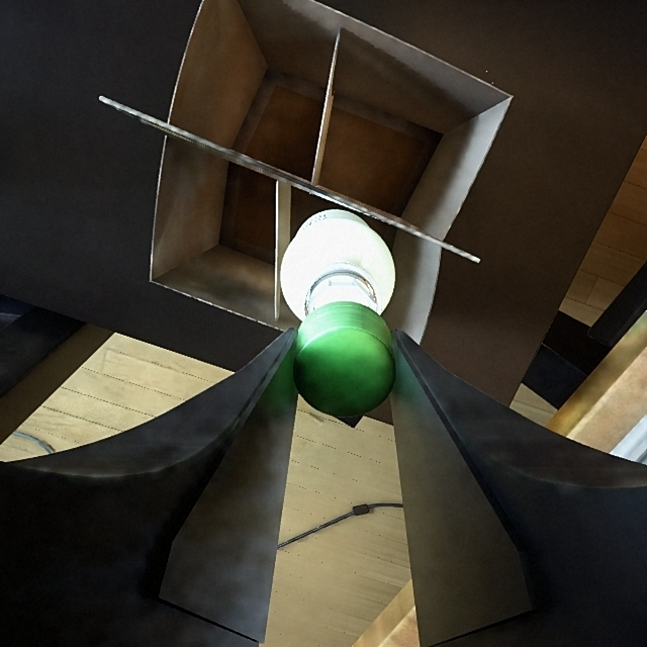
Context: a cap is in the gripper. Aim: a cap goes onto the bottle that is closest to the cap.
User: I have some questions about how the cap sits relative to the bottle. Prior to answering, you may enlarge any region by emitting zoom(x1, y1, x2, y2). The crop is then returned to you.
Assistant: zoom(270, 260, 450, 440)
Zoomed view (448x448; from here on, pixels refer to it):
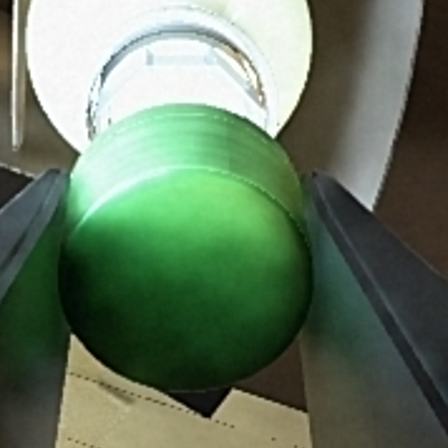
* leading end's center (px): (183, 212)
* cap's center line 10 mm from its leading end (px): (185, 255)
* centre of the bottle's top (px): (180, 147)
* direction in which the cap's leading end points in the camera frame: [0.02, -0.39, 0.92]
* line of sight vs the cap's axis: 25°
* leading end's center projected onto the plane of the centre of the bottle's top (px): (181, 188)
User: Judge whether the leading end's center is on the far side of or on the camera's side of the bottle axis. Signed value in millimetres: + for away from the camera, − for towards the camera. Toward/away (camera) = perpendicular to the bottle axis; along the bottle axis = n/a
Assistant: 4.8
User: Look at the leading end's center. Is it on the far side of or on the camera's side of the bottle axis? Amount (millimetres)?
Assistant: 4.8 mm to the far side
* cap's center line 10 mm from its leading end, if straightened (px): (186, 243)
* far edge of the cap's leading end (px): (195, 314)
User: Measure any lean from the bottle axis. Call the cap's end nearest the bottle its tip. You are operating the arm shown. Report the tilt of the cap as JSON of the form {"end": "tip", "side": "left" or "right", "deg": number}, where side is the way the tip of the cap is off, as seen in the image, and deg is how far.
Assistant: {"end": "tip", "side": "right", "deg": 2}
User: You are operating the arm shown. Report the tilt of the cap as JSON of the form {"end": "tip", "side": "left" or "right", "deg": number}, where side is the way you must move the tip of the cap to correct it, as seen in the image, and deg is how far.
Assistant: {"end": "tip", "side": "left", "deg": 2}
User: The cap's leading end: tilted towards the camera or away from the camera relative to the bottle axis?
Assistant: towards
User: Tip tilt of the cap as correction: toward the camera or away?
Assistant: As correction, the tip should be tilted 7° away from the camera.
